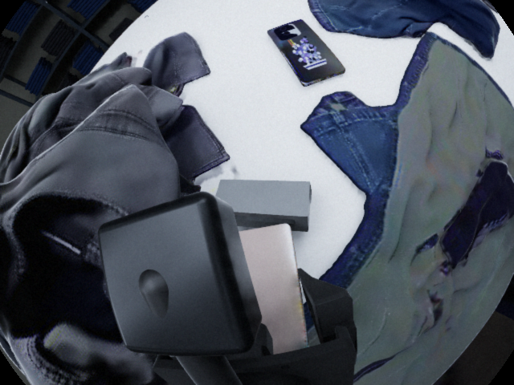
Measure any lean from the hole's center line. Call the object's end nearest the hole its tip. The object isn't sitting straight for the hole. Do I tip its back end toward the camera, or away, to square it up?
Away

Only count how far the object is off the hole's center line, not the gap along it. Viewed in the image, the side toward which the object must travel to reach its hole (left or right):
Right

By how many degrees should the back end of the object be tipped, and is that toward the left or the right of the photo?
15°, toward the left.

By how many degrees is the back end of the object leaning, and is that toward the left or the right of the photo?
15°, toward the right.

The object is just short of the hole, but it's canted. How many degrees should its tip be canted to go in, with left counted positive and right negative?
-15°
